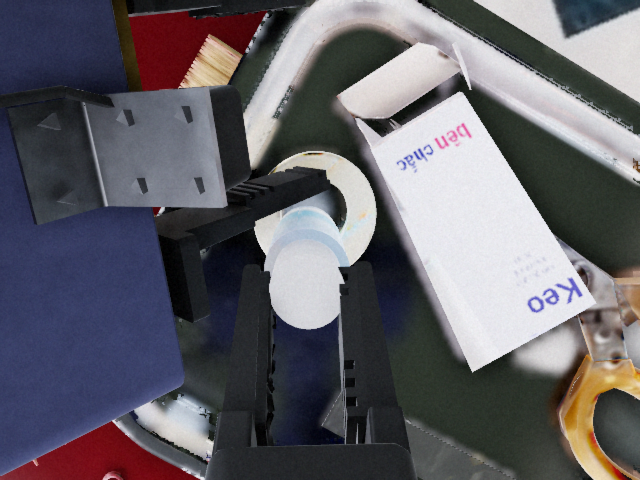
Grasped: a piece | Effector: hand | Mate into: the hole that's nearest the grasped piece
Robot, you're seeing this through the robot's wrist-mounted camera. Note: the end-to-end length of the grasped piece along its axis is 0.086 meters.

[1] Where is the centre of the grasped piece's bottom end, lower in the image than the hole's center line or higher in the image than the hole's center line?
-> lower
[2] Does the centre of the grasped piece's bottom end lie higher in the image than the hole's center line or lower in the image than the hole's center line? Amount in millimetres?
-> 4 mm lower
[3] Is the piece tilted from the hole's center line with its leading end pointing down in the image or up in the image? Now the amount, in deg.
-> 0°
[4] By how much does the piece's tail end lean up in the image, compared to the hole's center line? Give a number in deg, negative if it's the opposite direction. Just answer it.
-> 0
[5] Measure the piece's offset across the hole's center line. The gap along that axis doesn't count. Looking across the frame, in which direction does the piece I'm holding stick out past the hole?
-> To the left.
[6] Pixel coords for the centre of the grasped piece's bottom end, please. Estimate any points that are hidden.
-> [307, 236]
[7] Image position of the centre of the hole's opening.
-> [314, 215]
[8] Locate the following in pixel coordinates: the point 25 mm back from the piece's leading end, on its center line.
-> [307, 247]
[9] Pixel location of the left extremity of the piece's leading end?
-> [275, 236]
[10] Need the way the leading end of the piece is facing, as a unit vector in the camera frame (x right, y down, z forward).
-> [-0.02, -0.14, 0.99]
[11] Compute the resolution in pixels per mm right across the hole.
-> 2.6
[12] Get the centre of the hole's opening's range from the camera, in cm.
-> 25.8 cm
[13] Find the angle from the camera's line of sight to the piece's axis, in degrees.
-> 8
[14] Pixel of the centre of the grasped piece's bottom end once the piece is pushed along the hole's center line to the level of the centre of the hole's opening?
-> [306, 226]
